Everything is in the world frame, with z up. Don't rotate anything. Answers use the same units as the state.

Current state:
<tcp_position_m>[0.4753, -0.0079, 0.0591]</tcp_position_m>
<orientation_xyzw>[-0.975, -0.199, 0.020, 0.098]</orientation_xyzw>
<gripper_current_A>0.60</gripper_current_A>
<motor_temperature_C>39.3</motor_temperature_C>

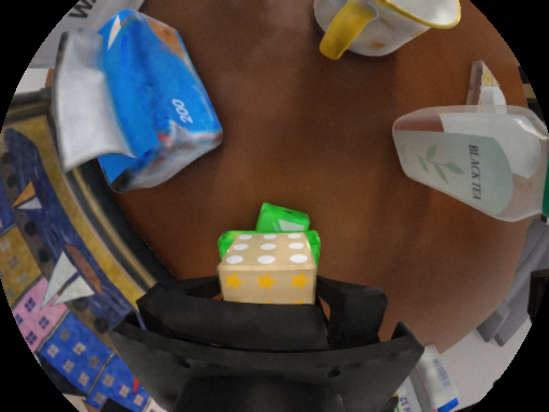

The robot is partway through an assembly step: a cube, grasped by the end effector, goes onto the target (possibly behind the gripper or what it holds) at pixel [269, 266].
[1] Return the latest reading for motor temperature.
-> 39.3 C
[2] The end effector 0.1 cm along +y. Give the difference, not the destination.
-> [0.0000, 0.0010, 0.0000]
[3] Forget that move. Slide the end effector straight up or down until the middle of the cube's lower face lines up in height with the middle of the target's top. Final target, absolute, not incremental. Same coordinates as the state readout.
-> [0.4753, -0.0079, 0.0538]
